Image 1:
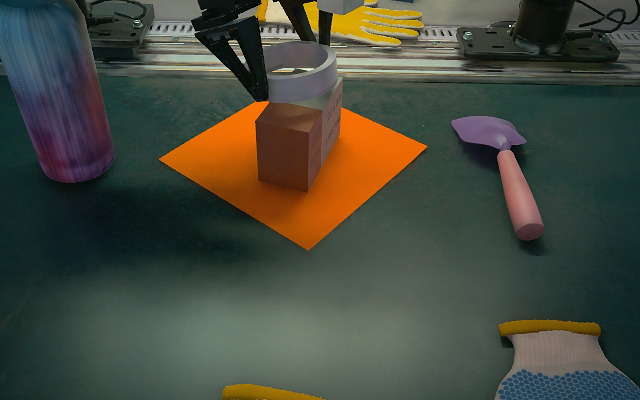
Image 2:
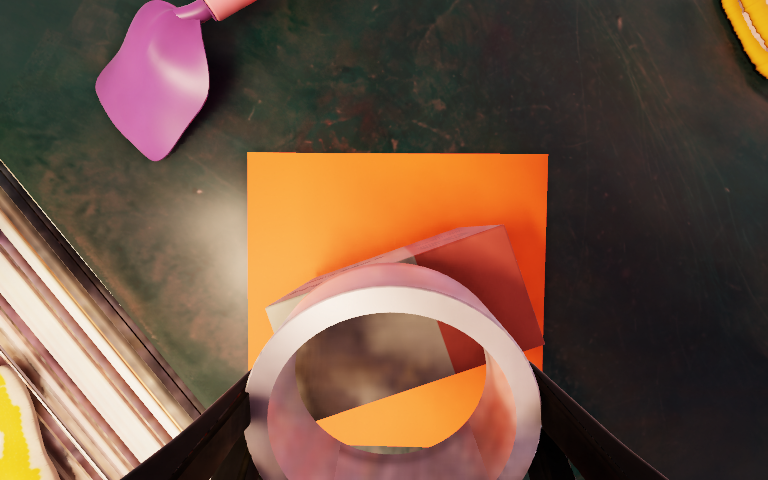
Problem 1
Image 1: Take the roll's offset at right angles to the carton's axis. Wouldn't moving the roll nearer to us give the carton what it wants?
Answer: Yes

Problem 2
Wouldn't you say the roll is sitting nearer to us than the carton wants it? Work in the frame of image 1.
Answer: No

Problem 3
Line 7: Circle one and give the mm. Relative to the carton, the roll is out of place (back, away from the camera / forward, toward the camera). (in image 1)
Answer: Back, away from the camera, 14.0 mm

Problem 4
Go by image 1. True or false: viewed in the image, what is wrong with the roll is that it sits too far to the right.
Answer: False

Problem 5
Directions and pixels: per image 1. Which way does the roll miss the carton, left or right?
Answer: left

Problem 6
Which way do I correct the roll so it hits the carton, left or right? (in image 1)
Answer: right

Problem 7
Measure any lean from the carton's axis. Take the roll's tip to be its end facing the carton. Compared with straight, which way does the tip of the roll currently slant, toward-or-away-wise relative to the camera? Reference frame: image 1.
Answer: Toward the camera

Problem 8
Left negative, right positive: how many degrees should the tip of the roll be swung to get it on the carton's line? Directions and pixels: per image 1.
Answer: -7°

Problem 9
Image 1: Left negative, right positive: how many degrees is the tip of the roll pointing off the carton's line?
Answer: 7°
